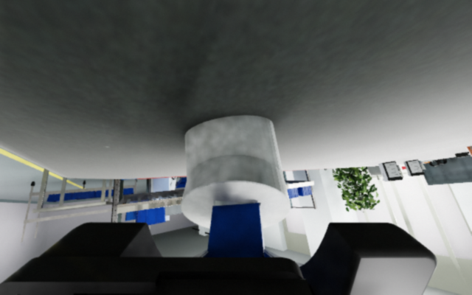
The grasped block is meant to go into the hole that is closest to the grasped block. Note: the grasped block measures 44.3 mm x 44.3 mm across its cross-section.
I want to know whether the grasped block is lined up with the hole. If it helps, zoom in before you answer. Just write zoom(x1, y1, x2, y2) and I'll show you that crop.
zoom(170, 160, 280, 270)
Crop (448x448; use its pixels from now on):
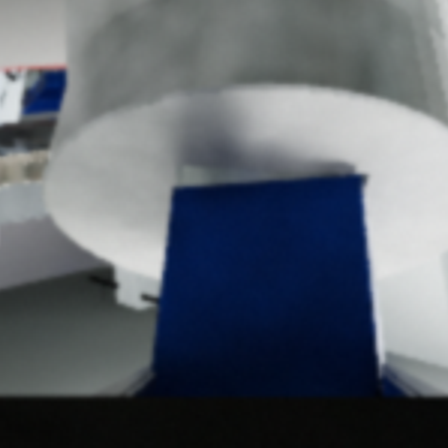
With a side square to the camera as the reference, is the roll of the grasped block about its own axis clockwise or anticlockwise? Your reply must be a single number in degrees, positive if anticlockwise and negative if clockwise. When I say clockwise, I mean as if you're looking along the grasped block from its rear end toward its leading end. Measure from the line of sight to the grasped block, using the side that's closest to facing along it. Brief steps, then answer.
Across its leading end, its midline runs from (194, 226) to (368, 215)
Square to the camera, that would run from (192, 220) to (367, 222)
So it's rolled about 9° anticlockwise
=> 9
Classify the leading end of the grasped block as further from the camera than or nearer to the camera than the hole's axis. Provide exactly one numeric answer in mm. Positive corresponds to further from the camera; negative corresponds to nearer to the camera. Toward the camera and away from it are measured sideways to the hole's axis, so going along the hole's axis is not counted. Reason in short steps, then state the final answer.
Leading end at (280, 221), hole at (266, 213)
Gap along the axis ≈ 1.8 mm
Pushed straight in, it lands at (279, 214)
Its miss has a component of 0.8 px further from the camera
Scale that way ≈ 1.76 px/mm
Offset = 0.8 / 1.76 = 0.5 mm
=> 0.5
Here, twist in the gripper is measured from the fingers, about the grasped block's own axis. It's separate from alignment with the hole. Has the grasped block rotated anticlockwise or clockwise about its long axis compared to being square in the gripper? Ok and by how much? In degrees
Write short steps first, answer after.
Across its leading end, its midline runs from (194, 226) to (368, 215)
Square in the fingers, that would run from (192, 220) to (367, 222)
So it's rolled about 10° anticlockwise
=> 10° anticlockwise
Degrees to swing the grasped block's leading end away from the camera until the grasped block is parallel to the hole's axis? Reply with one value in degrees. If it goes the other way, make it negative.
1
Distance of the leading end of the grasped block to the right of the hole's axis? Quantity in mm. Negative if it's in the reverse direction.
3.5
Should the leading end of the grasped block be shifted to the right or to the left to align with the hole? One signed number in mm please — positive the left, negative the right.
3.5
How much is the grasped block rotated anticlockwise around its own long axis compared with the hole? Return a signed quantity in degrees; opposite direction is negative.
14
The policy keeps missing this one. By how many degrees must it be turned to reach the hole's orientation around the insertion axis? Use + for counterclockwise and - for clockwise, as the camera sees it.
-14°
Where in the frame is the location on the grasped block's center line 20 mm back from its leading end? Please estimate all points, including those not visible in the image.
(280, 307)
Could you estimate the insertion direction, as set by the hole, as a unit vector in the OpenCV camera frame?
[0.00, -0.69, 0.72]
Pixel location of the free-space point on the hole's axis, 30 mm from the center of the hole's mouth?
(265, 346)
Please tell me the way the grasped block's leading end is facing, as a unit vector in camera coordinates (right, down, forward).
[0.01, -0.70, 0.72]
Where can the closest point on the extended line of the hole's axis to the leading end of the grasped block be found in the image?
(266, 220)
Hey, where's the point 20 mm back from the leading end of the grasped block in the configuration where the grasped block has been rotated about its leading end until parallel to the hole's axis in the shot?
(280, 307)
